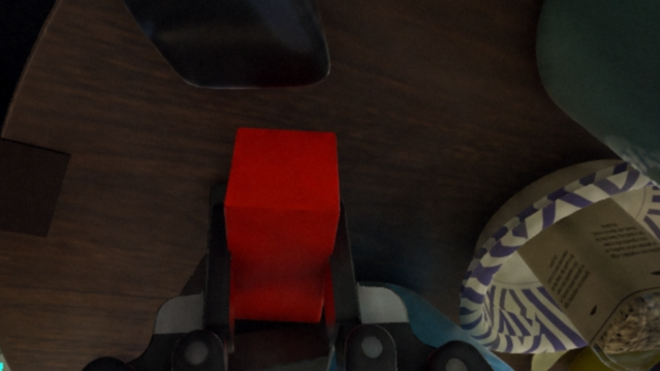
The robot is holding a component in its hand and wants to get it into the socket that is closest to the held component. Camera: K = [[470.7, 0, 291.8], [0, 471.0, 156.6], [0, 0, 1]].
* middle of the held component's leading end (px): (279, 282)
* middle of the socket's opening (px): (266, 290)
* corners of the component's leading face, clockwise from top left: (243, 245), (319, 249), (319, 324), (233, 320)
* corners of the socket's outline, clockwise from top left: (221, 262), (297, 253), (315, 322), (228, 335)
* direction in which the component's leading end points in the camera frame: [-0.04, 0.71, 0.70]

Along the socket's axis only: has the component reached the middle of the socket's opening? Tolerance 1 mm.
no
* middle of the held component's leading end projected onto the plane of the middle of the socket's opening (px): (278, 291)
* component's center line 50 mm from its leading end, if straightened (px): (285, 175)

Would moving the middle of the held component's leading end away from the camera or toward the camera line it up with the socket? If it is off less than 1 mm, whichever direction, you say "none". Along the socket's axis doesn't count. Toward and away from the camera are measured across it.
none

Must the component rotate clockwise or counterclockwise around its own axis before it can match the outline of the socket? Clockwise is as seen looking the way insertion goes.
counterclockwise

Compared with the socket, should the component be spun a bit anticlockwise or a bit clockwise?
anticlockwise

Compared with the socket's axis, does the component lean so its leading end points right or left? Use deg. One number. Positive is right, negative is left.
0

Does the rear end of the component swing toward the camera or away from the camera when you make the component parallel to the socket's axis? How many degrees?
away, 6 deg

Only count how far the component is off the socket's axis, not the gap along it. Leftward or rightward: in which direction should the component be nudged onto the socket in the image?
Leftward

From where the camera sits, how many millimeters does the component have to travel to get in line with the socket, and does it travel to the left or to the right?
5 mm, to the left

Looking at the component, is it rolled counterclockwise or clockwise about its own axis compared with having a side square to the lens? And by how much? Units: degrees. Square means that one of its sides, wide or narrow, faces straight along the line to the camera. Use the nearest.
0 deg

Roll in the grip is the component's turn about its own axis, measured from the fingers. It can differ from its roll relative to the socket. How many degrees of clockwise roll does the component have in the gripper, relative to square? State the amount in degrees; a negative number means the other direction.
5
